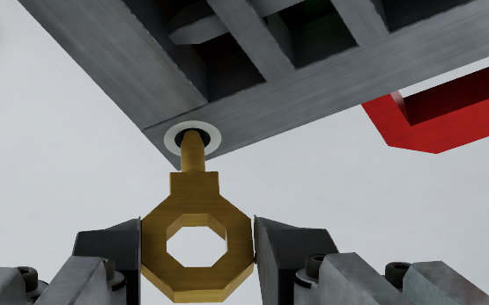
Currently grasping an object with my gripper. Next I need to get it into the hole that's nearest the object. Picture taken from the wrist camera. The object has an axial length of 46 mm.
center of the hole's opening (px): (192, 139)
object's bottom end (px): (191, 133)
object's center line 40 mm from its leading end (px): (197, 275)
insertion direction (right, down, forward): [-0.02, -0.70, 0.71]
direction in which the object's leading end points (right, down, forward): [-0.01, -0.75, 0.67]
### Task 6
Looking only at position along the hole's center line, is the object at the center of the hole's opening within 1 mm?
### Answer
yes
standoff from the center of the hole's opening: 0.8 mm
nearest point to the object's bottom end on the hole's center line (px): (192, 141)
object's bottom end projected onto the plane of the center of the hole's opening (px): (191, 131)
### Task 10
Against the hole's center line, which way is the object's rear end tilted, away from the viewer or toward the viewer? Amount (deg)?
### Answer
away, 3.6 degrees
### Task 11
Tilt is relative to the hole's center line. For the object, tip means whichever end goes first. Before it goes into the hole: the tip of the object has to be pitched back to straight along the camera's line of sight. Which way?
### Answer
Away from the lens
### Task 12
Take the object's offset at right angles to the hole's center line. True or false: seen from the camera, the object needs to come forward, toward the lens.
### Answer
False
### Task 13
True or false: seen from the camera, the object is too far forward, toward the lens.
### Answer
True
